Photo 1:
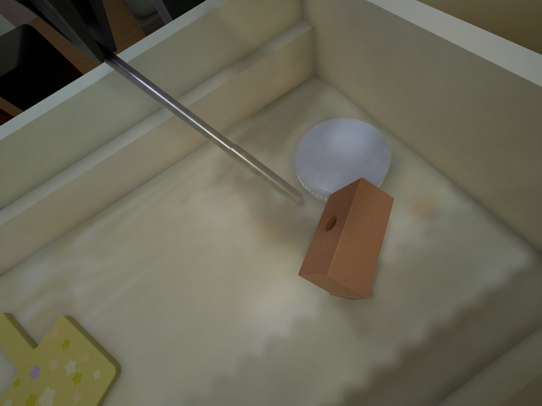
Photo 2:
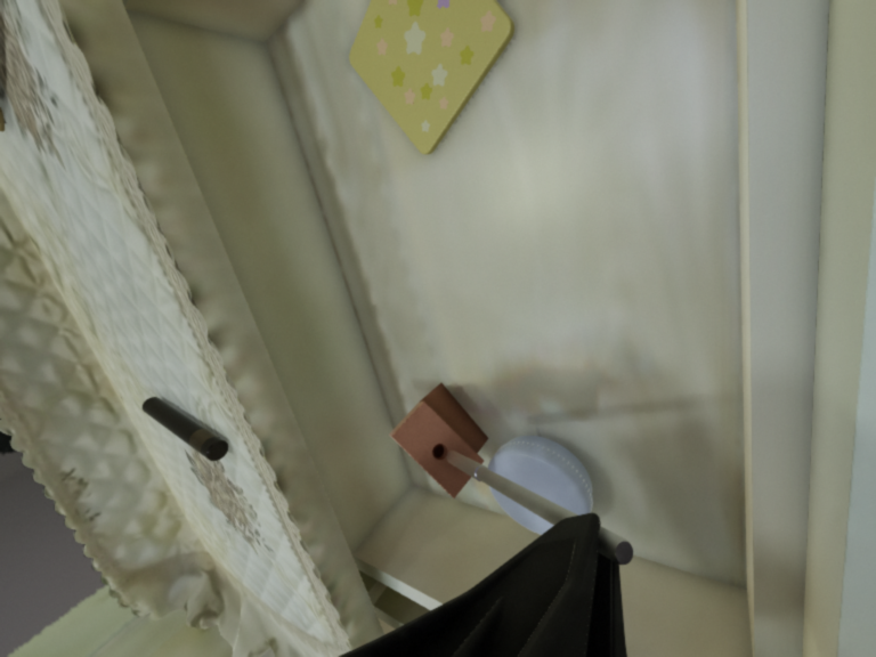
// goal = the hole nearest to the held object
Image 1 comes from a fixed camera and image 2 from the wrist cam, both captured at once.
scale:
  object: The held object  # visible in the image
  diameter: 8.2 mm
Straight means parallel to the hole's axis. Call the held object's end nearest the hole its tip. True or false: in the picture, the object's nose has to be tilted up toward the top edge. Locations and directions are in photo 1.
True
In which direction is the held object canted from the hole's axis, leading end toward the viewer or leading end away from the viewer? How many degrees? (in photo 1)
3° toward
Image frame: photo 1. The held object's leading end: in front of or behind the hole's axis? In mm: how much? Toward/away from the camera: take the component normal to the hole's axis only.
2.5 mm behind
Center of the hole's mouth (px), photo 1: (330, 223)
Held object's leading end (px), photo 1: (298, 199)
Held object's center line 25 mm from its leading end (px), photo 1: (265, 174)
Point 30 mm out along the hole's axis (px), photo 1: (289, 198)
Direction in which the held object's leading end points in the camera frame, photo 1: [0.80, 0.59, 0.10]
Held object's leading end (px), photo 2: (452, 457)
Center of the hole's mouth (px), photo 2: (440, 451)
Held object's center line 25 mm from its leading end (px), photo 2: (465, 464)
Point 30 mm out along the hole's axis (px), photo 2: (449, 456)
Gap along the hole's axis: 24.4 mm
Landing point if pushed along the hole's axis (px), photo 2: (444, 453)
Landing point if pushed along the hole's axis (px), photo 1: (331, 219)
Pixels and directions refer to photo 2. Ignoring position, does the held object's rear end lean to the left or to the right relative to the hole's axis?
Right
